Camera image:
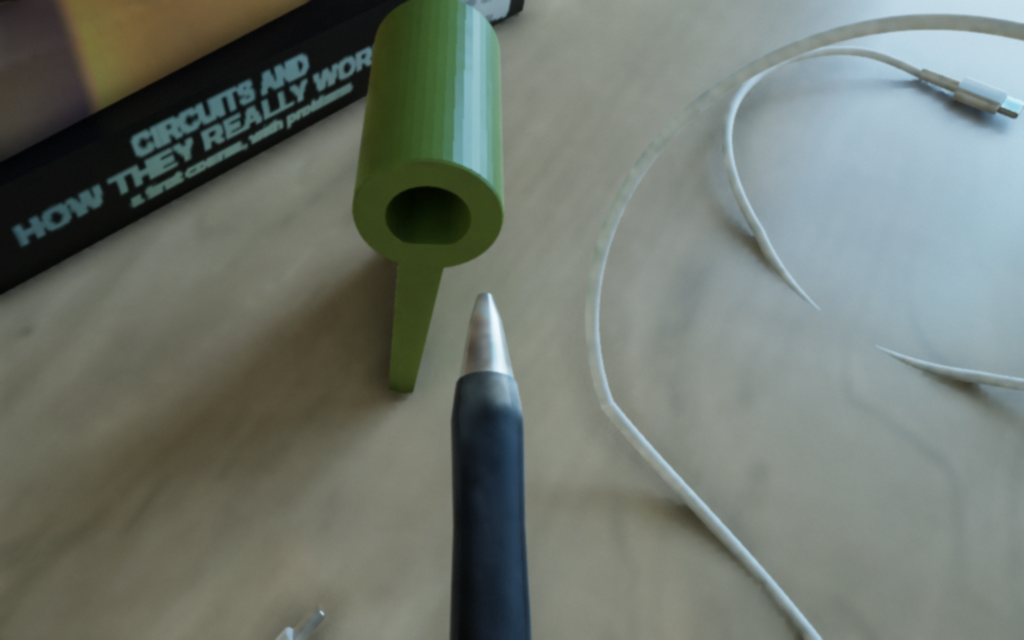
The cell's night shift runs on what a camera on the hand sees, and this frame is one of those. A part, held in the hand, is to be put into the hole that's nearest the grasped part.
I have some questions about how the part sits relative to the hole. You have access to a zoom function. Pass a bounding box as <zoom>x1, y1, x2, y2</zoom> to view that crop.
<zoom>250, 20, 830, 600</zoom>
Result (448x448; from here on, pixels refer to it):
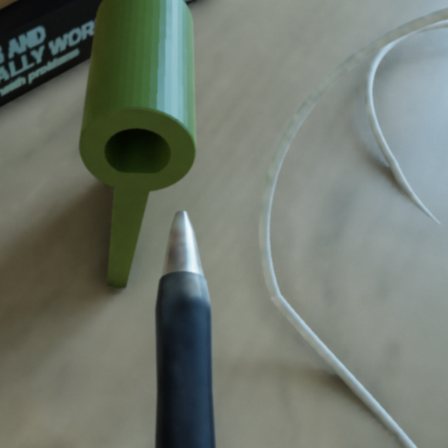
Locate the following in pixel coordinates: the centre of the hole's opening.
x=137, y=153
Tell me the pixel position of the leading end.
x=181, y=214
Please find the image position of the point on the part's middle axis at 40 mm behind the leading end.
x=181, y=403
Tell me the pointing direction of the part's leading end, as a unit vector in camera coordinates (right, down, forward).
[-0.01, -0.85, 0.53]
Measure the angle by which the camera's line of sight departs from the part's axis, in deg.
56 deg
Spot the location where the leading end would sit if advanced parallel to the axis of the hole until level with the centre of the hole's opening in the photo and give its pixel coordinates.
x=181, y=135
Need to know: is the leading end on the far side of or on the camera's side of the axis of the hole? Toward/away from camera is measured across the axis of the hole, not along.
Camera's side
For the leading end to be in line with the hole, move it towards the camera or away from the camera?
Away
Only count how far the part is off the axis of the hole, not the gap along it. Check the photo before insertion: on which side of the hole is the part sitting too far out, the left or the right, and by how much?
The right, 10 mm
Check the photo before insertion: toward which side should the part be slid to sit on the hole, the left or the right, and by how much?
The left, 10 mm
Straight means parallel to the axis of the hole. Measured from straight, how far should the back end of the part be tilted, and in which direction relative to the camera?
7°, toward the camera
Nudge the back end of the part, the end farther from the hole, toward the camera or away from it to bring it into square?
Toward the camera
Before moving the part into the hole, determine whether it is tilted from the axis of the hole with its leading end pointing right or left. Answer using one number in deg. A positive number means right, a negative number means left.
0
